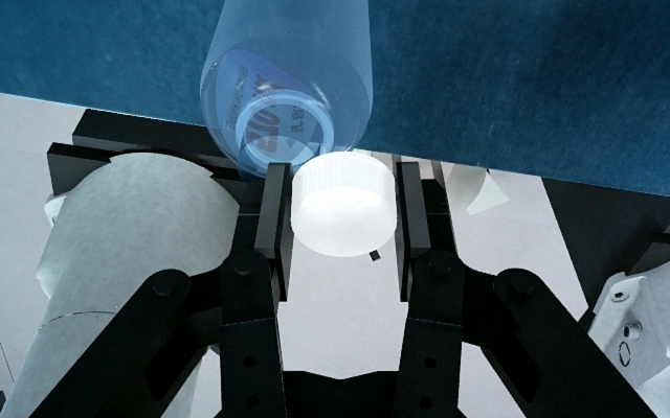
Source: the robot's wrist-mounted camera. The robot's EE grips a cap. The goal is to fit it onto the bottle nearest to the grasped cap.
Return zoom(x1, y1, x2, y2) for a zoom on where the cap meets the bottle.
zoom(140, 0, 490, 350)
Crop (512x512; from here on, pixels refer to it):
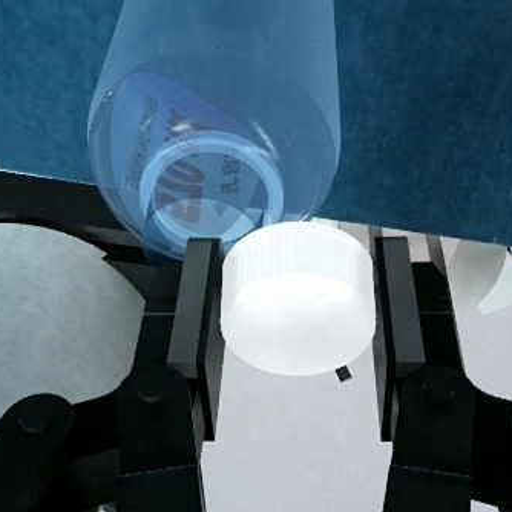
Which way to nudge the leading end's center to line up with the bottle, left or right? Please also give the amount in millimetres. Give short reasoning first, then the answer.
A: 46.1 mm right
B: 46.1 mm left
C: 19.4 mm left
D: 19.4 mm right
Leading end at [298, 276], bottle at [211, 201]
Gap along the axis ≈ 17.4 mm
Pushed straight on, it lands at [298, 225]
Its miss has a component of 87.7 px right
Scale that way ≈ 4.53 px/mm
Offset = 87.7 / 4.53 = 19.4 mm
Answer: C
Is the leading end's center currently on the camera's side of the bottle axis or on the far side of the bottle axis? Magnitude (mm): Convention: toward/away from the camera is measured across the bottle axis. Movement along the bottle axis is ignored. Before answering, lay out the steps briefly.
Leading end at [298, 276], bottle at [211, 201]
Gap along the axis ≈ 17.4 mm
Pushed straight on, it lands at [298, 225]
Its miss has a component of 19.4 px away from the camera
Scale that way ≈ 3.61 px/mm
Offset = 19.4 / 3.61 = 5.4 mm
Answer: far side, 5.4 mm
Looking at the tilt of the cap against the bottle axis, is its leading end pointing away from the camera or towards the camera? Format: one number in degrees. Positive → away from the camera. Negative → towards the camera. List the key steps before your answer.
If it were straight, the cap would be seen about 41° from end-on
It's seen about 46° from end-on
Its back end leans 46 - 41 = 5° away from the camera, so its leading end points towards the camera
Answer: -5
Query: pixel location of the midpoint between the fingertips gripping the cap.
[297, 290]
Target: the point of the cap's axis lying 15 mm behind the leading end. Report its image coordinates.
[298, 331]
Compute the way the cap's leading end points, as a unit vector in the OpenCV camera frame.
[0.01, -0.75, 0.67]
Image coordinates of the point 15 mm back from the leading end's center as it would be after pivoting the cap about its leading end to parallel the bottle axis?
[298, 327]
